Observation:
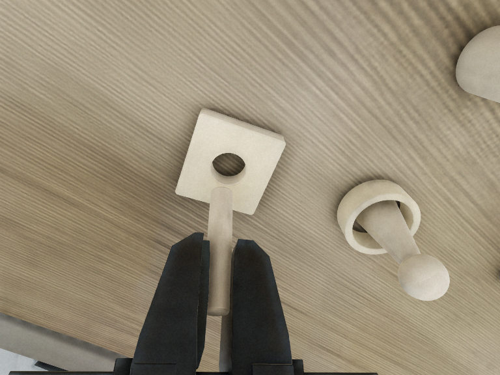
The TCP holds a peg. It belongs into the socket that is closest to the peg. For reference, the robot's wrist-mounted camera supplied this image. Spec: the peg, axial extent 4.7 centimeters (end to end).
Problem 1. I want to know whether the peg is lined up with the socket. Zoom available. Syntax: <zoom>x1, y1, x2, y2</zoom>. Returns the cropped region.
<zoom>100, 90, 280, 270</zoom>
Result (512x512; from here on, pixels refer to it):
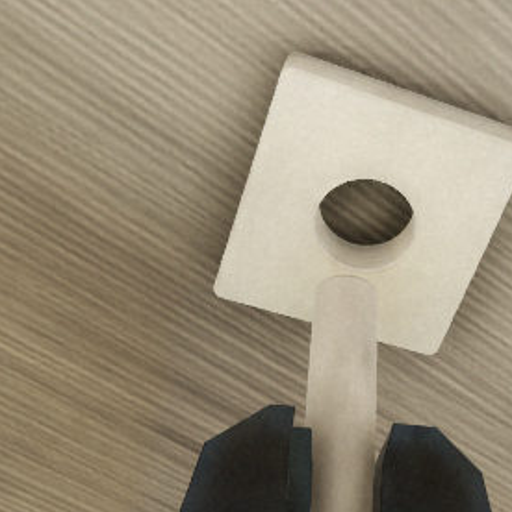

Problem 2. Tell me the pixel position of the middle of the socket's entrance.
[365, 226]

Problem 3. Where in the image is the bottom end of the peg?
[346, 291]

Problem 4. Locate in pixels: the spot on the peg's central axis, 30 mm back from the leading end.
[337, 490]

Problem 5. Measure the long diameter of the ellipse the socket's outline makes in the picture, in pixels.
101 px

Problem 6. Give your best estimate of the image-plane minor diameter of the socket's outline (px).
90 px

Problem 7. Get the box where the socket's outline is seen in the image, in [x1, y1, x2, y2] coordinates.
[314, 180, 415, 270]

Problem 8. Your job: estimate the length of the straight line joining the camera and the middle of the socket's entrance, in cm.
15.1 cm

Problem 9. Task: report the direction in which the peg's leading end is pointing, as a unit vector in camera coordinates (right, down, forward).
[-0.02, -0.80, 0.60]

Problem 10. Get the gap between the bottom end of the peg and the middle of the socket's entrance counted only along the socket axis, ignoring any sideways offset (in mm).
30 mm

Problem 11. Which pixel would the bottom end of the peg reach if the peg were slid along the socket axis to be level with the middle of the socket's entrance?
[354, 204]

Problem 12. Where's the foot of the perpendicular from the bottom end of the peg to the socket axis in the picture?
[359, 316]

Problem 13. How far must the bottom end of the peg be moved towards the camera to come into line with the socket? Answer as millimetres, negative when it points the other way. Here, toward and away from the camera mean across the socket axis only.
-4

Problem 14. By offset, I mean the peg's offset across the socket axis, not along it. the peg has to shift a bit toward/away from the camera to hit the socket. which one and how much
away, 4 mm

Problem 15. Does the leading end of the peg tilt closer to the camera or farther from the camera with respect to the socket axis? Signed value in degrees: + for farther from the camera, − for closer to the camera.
-23.7

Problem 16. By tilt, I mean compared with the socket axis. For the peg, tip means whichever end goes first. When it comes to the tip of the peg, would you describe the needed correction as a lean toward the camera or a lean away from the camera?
Away

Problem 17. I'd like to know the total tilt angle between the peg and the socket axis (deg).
23.7°
